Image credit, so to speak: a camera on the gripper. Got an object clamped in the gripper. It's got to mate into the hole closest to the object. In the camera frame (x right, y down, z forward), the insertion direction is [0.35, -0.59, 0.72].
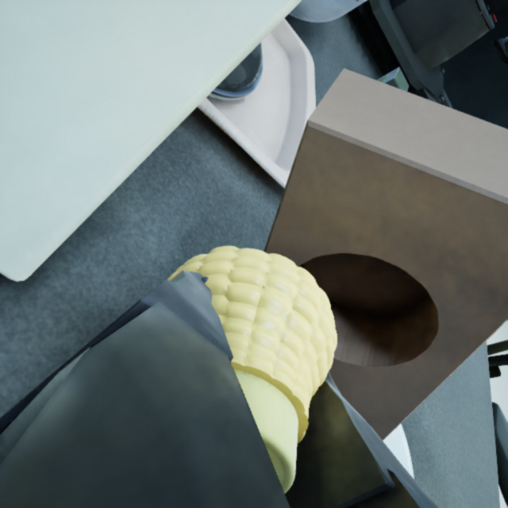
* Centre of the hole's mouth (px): [355, 315]
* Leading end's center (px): [247, 314]
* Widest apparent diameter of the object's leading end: 168 px
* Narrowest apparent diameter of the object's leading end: 124 px
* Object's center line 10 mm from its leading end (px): [239, 346]
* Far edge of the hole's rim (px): [333, 358]
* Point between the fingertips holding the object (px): [251, 331]
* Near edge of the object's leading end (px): [263, 245]
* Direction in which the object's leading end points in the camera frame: [0.14, -0.56, 0.82]
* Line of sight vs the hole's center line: 46°
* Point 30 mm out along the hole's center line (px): [329, 411]
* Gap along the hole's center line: 0.0210 m
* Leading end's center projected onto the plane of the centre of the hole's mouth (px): [276, 258]
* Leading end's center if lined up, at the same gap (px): [338, 378]
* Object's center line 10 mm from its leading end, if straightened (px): [229, 347]

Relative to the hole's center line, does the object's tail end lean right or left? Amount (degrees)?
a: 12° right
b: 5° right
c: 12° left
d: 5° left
a

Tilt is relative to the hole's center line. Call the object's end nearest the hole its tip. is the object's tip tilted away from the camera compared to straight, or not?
yes

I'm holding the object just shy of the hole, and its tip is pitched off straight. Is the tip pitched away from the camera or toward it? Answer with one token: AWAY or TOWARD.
AWAY

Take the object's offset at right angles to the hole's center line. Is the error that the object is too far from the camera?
No
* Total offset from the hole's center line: 0.0261 m
